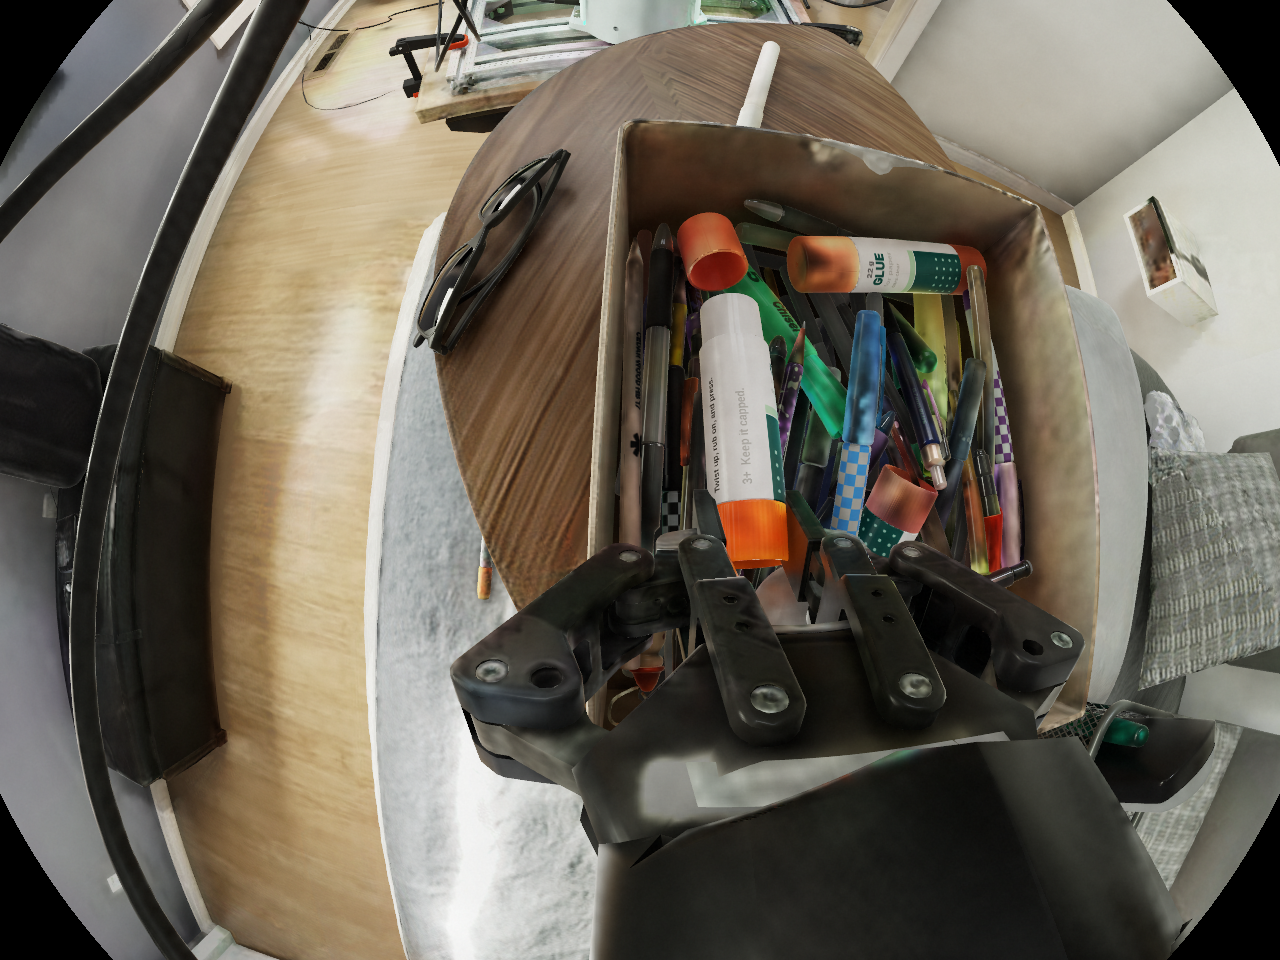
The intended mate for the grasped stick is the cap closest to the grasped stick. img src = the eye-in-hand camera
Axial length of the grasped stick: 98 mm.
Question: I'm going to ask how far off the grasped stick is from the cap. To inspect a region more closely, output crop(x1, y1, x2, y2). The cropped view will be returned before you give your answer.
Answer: crop(570, 160, 980, 570)
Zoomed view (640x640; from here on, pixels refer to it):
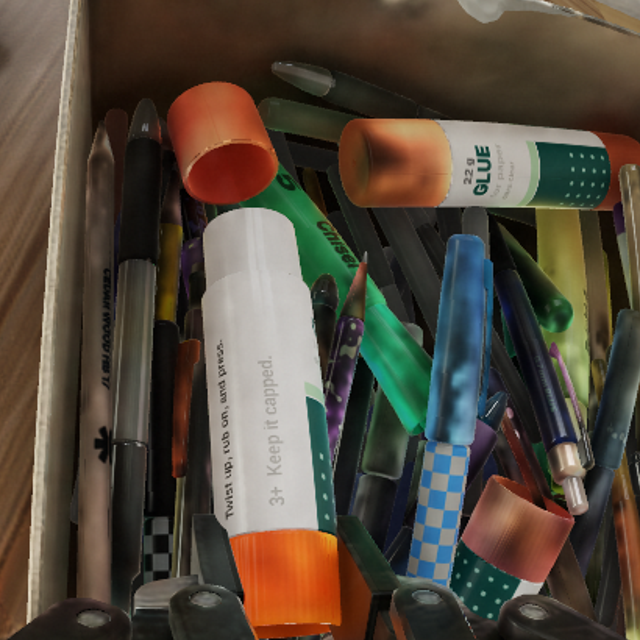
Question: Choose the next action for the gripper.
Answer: Tilt the grasped stick's tail end 9 deg right, pivoting on its leading end. Shift the grasped stick 1 mm right. Then guide it straight in.
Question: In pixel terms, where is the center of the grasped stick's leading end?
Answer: [248, 235]
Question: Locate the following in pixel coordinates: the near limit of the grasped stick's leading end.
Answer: [239, 208]
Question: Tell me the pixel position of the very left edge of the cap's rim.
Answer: [188, 187]
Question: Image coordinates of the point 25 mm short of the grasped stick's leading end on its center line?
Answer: [258, 319]
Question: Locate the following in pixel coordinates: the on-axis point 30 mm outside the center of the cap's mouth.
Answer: [260, 260]
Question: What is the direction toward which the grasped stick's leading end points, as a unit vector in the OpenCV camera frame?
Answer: [-0.01, -0.96, 0.29]
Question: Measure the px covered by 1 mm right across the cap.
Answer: 3.7
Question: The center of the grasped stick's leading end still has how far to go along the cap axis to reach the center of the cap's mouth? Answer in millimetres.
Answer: 22 mm
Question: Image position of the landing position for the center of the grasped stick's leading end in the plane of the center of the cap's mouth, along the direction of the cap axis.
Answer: [228, 174]
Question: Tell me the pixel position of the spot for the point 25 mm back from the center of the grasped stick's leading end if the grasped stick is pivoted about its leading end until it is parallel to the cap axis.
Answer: [274, 316]
